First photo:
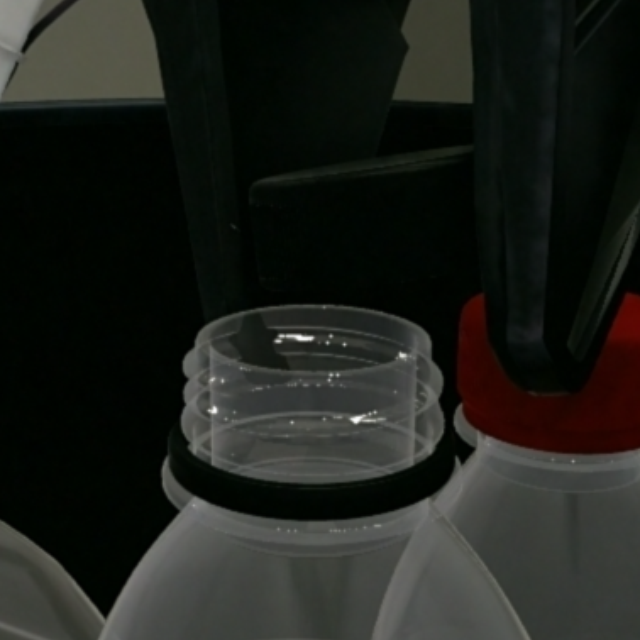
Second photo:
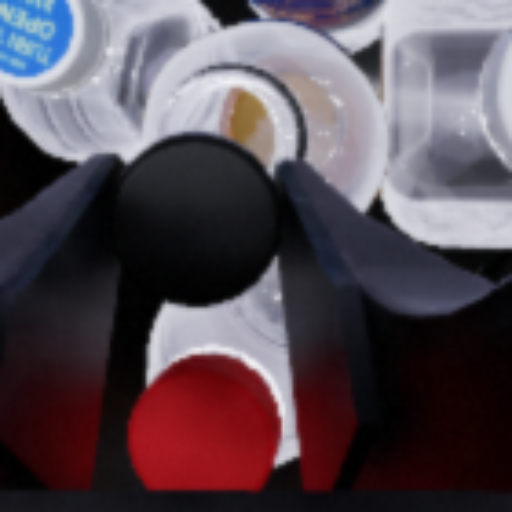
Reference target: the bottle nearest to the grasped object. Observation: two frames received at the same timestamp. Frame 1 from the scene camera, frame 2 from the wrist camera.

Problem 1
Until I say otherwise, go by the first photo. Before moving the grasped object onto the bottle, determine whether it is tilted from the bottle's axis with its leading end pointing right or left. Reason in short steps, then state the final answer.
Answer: Leading end at (394, 264)
10 mm back along its center line: (381, 175)
If it were straight, that would be at (396, 176)
The difference has a component of 14.7 px left
At about 9.13 px/mm, that's 14.7 / 9.13 = 1.6 mm
Its back end leans asin(1.6 / 10) = 9° that way, so its leading end points right
Answer: right
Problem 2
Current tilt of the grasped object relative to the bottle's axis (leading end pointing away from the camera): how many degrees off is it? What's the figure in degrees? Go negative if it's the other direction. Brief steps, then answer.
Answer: Leading end at (394, 264)
10 mm back along its center line: (381, 175)
If it were straight, that would be at (396, 176)
The difference has a component of 2.2 px farther from the camera
At about 1.68 px/mm, that's 2.2 / 1.68 = 1.3 mm
Its back end leans asin(1.3 / 10) = 7° that way, so its leading end points closer to the camera
Answer: -7
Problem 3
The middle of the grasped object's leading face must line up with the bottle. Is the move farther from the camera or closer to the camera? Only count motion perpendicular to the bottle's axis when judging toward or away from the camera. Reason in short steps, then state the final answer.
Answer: Leading end at (394, 264), bottle at (312, 336)
Gap along the axis ≈ 5.2 mm
Pushed straight on, it lands at (393, 309)
Its miss has a component of 28.2 px farther from the camera
Scale that way ≈ 2.7 px/mm
Offset = 28.2 / 2.7 = 10.4 mm
Answer: closer
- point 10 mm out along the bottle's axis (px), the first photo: (313, 243)
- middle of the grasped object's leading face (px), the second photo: (197, 213)
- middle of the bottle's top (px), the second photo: (217, 140)
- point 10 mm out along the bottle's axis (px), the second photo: (205, 140)
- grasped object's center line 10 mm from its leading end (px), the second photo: (195, 221)
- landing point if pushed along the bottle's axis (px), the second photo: (203, 211)
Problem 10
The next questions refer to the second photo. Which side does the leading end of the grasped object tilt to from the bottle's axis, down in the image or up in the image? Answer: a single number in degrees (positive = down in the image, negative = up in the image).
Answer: -2
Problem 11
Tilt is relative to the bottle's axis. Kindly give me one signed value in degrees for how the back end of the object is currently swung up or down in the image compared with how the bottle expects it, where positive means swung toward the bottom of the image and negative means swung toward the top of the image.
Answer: +2°
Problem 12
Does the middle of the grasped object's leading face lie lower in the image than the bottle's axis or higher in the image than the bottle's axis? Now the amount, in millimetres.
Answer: 13.3 mm lower
